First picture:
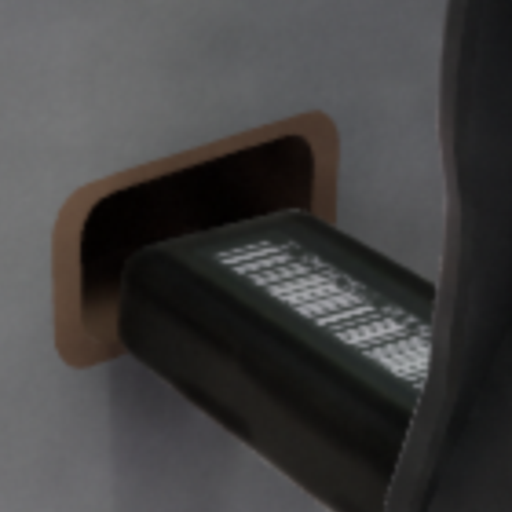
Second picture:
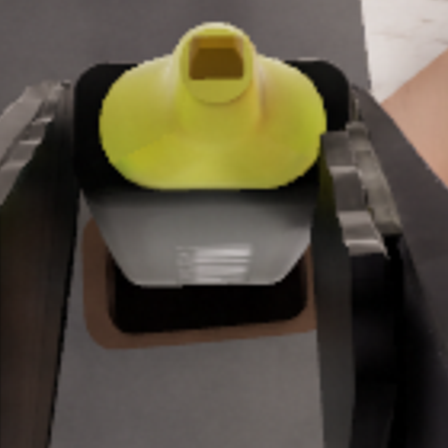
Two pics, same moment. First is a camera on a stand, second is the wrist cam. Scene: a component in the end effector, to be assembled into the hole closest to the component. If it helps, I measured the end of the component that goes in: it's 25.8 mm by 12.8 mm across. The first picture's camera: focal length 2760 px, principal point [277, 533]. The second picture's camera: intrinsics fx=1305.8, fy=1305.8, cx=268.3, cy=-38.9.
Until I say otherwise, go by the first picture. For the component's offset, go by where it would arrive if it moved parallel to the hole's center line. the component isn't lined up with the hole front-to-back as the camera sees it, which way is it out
back, away from the camera
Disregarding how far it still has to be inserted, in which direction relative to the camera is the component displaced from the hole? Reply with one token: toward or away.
away
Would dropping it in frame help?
No
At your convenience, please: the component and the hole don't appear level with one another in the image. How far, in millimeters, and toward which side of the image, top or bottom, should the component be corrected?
Toward the top, 2.8 mm
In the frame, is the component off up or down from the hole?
down
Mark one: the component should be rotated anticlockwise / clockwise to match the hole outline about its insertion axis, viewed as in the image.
anticlockwise
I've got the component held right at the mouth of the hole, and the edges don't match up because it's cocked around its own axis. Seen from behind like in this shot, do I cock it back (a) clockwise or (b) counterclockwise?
b
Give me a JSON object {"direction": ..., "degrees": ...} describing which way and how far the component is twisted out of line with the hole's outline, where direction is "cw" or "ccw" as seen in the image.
{"direction": "cw", "degrees": 4}
